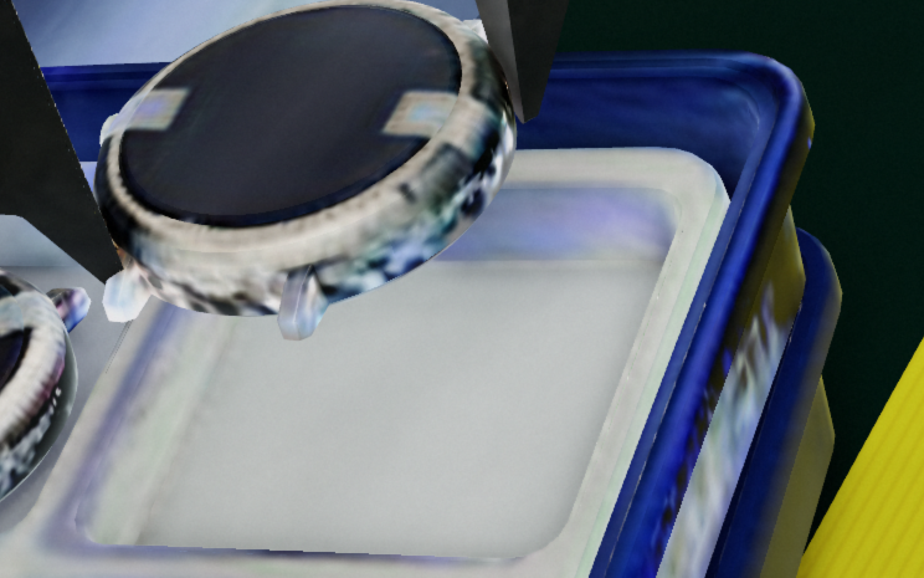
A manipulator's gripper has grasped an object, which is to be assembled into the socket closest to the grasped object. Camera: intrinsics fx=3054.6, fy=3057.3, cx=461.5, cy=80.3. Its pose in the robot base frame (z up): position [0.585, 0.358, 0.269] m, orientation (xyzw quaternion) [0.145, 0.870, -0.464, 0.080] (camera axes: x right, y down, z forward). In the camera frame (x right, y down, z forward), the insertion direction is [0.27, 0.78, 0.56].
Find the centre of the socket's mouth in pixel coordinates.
(378, 359)

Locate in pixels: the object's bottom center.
(321, 198)

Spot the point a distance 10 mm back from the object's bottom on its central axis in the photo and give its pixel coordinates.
(294, 126)

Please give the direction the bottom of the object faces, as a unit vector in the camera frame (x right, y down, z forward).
[0.26, 0.79, 0.56]

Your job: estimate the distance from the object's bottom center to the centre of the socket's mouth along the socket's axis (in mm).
25 mm

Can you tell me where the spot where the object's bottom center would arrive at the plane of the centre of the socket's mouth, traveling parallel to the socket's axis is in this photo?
(389, 369)

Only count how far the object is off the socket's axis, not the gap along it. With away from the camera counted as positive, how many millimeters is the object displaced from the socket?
-2 mm

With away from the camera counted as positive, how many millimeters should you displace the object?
2 mm

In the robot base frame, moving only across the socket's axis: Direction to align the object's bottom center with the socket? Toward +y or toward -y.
-y

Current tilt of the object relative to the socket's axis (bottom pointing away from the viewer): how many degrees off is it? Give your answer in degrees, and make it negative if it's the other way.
0

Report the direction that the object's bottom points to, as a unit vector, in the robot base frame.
[0.01, 0.00, -1.00]

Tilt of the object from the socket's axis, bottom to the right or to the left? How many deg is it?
left, 1 degree

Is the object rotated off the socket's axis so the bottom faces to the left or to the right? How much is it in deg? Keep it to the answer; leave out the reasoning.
left, 1 degree

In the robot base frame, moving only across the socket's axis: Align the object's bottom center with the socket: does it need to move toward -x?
no

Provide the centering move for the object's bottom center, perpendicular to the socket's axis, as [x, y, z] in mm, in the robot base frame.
[0.9, -2.3, 0.0]
